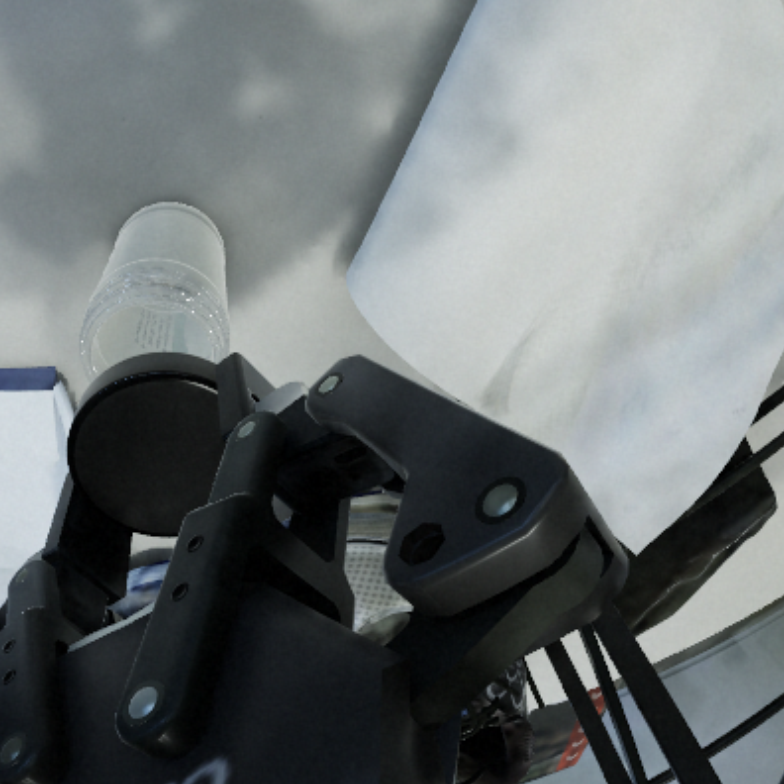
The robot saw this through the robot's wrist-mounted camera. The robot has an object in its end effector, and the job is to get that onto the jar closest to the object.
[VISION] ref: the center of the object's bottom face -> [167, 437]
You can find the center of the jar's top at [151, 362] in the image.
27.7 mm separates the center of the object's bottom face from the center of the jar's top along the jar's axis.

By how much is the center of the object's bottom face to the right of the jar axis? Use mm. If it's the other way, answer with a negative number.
7

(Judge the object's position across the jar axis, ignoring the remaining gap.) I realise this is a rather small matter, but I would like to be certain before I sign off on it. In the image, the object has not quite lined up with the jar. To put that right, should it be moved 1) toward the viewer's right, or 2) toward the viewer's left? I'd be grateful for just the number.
2

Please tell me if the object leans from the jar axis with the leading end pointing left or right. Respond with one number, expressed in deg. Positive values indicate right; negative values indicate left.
-1.0

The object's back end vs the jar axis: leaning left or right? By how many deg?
1.0° right

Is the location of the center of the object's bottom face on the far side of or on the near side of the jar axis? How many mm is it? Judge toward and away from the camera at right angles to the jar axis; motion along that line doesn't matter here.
7 mm to the far side

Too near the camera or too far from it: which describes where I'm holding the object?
Too far from it.

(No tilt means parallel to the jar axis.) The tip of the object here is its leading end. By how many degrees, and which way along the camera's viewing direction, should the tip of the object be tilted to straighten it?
5.7° toward the camera
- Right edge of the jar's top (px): [224, 371]
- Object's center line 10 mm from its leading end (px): [166, 456]
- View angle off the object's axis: 29.6°
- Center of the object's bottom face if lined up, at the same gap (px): [143, 412]
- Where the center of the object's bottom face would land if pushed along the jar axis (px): [172, 385]
